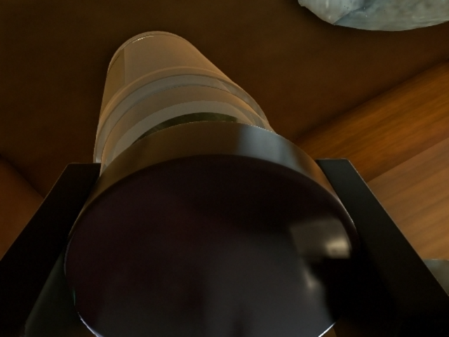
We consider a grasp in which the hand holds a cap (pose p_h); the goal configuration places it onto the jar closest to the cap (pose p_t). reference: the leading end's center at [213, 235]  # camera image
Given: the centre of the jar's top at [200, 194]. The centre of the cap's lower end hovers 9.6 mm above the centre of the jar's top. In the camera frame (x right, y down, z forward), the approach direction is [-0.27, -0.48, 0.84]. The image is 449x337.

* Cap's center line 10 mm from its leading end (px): [215, 278]
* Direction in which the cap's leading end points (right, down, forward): [-0.05, -0.48, 0.87]
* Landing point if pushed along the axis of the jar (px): [202, 205]

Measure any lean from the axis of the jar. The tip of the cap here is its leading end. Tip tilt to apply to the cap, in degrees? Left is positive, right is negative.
+12°

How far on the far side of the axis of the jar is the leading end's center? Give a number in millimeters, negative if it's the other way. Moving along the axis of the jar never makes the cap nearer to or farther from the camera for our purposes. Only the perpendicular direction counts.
3

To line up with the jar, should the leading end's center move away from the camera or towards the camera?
Towards

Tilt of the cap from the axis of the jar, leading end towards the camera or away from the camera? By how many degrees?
Away, 4°

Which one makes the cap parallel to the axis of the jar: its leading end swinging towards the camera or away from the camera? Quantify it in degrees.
Towards, 4°
